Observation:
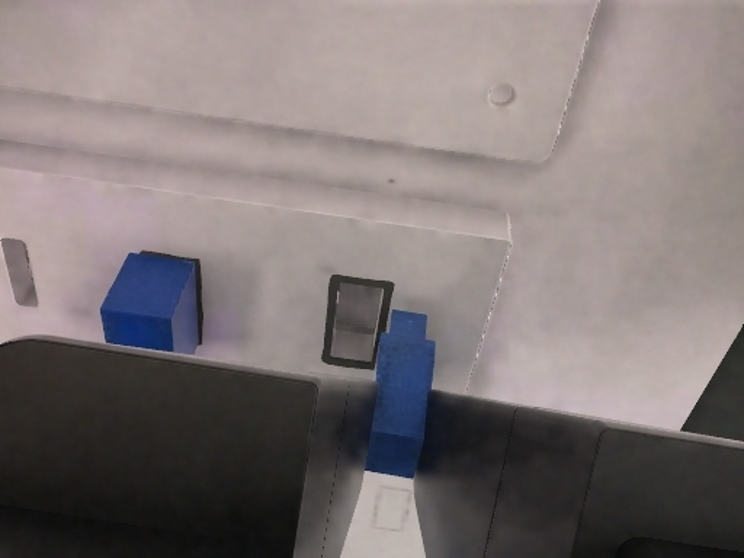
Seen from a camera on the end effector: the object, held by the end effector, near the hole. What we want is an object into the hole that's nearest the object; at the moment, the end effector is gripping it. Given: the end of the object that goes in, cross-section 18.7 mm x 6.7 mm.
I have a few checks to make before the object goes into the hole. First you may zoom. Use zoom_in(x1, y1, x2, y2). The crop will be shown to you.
zoom_in(290, 240, 580, 530)
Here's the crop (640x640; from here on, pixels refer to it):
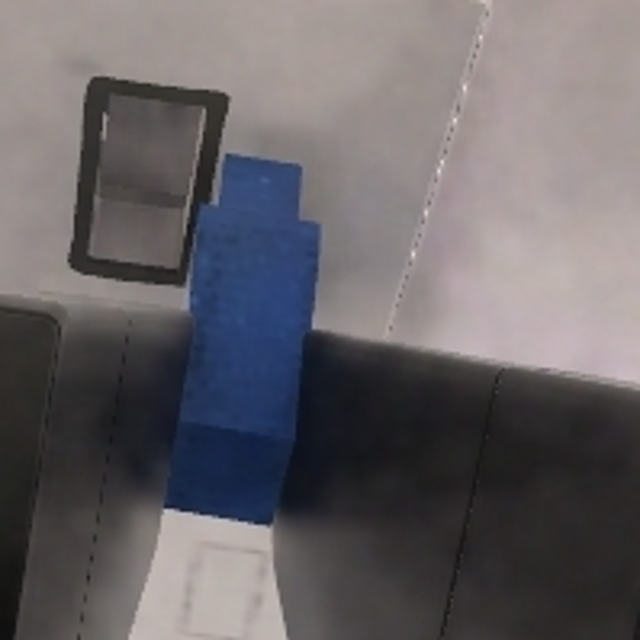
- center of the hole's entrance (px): (144, 188)
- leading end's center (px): (245, 242)
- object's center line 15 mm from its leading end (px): (235, 366)
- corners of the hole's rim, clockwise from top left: (106, 92), (208, 106), (179, 276), (85, 262)
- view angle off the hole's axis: 44°
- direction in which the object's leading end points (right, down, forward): [0.08, -0.58, 0.81]
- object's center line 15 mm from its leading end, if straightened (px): (235, 377)
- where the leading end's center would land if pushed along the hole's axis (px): (248, 211)
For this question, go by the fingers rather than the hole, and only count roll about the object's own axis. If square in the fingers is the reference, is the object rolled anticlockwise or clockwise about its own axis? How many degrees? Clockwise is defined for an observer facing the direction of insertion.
0°
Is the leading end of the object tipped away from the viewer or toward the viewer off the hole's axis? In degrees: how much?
5° away
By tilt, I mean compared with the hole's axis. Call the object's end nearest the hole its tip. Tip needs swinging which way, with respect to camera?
Toward the camera.
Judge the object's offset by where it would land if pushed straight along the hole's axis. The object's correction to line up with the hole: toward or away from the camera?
Toward
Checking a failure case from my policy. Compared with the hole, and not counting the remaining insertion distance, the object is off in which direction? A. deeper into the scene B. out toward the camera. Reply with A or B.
A
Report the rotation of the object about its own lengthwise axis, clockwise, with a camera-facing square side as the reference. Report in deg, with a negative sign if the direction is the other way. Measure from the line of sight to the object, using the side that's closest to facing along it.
+6
